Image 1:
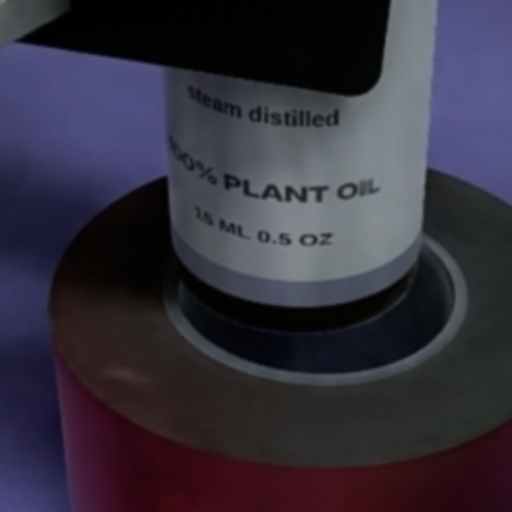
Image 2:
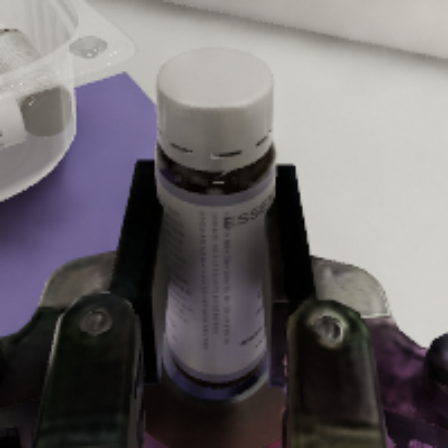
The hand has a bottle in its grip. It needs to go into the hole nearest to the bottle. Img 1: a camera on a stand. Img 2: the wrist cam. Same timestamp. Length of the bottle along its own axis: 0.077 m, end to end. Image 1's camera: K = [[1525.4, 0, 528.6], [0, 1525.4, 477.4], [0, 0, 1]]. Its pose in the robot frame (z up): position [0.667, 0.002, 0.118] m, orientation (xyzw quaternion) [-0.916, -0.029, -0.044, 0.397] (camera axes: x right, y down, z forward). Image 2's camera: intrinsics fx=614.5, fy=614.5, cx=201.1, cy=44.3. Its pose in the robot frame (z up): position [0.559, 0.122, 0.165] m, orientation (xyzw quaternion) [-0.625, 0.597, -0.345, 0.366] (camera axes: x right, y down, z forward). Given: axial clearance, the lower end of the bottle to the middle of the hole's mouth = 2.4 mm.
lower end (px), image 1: [297, 268]
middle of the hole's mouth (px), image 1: [315, 288]
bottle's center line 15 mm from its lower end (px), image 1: [298, 131]
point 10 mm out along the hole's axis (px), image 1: [316, 202]
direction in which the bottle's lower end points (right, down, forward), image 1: [-0.11, 0.73, 0.67]
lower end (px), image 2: [217, 345]
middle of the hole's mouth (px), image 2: [216, 344]
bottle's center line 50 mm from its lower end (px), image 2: [215, 187]
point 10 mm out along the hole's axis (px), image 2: [216, 318]
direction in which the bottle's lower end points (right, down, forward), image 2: [0.02, 0.87, 0.49]
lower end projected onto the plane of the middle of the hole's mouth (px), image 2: [217, 351]
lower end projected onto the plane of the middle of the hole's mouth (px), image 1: [297, 288]
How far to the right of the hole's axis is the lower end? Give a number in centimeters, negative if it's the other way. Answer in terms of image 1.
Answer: -0.2
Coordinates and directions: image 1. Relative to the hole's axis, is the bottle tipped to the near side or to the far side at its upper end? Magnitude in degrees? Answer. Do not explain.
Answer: far side, 0.8°
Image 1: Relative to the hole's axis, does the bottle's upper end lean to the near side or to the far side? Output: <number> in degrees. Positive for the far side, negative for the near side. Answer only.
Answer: 0.8
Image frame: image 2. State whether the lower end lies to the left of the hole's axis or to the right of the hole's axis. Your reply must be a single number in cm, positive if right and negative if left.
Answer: 0.0
